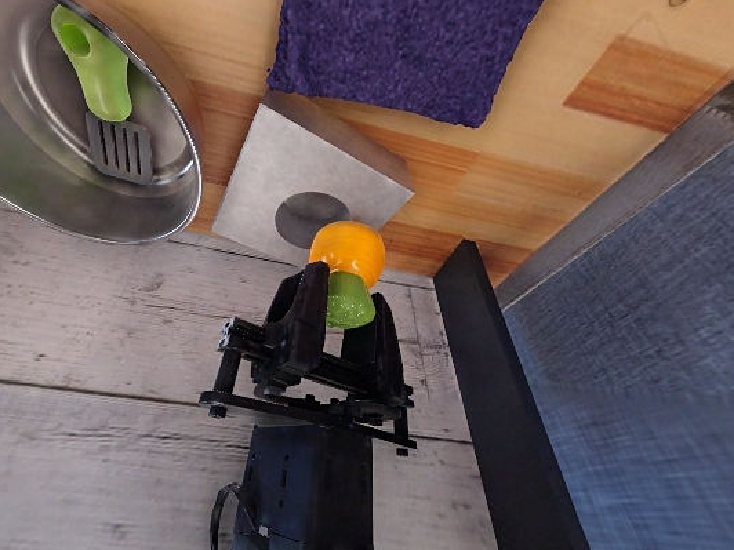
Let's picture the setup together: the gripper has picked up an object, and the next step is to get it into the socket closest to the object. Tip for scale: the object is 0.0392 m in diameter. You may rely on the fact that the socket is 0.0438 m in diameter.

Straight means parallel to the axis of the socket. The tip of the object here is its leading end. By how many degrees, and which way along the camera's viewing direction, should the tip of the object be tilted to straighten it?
5° away from the camera
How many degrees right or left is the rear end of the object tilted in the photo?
4° left.
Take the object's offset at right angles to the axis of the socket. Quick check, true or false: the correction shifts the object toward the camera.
True
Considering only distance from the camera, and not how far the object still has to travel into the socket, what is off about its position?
It is too far from the camera
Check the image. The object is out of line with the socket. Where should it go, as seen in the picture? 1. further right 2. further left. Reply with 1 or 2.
2
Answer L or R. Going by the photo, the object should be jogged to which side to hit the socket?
L
